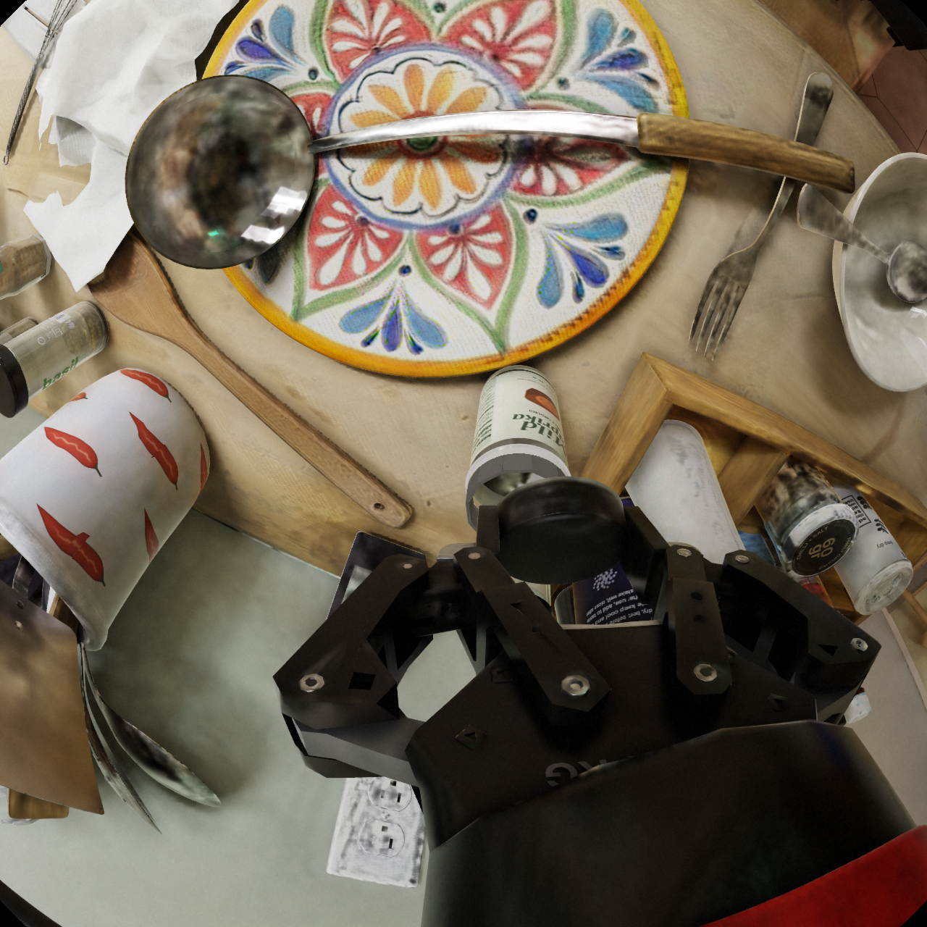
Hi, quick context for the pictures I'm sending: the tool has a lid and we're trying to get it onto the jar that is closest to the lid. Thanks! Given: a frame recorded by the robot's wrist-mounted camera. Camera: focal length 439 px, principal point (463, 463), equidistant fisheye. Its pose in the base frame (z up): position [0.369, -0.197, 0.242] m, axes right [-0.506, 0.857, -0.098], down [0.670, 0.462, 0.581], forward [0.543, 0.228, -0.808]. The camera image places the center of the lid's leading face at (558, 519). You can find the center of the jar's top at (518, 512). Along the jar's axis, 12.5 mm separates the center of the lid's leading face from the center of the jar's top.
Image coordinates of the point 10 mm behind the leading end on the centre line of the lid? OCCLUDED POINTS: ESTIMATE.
(560, 540)

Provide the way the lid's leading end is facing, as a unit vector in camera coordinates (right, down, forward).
[0.04, -0.73, 0.68]

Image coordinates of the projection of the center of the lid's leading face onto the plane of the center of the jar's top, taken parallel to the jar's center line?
(556, 498)

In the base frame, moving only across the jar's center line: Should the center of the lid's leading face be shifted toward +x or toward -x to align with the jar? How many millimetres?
+x, 14.9 mm

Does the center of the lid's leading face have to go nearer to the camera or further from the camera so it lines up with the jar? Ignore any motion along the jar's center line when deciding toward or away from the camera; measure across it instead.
Further

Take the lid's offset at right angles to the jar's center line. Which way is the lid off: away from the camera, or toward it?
toward

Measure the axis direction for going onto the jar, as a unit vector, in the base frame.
[0.00, 0.00, -1.00]

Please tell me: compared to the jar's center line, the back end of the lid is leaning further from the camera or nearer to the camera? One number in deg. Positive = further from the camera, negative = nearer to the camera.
12

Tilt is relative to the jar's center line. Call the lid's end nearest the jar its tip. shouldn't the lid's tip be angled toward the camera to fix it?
no

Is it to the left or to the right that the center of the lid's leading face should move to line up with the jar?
Left
